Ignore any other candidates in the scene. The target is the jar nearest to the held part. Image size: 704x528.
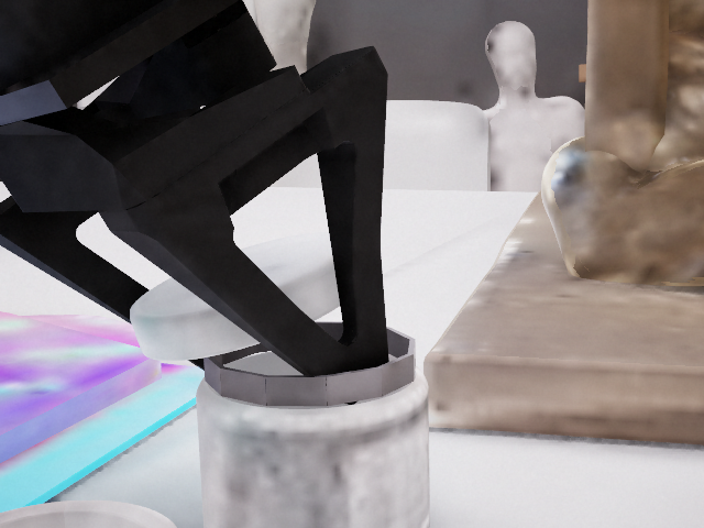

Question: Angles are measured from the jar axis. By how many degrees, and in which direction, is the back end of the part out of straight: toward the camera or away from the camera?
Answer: 3°, toward the camera
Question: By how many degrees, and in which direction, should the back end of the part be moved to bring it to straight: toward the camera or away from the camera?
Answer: 3°, away from the camera
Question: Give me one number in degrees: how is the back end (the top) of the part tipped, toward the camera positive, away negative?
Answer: +3°
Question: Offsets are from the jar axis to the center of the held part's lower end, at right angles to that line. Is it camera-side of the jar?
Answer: No.
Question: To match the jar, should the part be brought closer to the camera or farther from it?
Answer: Closer
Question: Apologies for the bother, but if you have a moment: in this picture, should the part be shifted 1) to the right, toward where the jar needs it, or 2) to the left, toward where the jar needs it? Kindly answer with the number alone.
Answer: 1
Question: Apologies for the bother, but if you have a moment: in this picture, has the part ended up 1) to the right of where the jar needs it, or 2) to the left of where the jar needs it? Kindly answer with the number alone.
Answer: 2
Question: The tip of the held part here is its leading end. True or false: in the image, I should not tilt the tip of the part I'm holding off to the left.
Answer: False
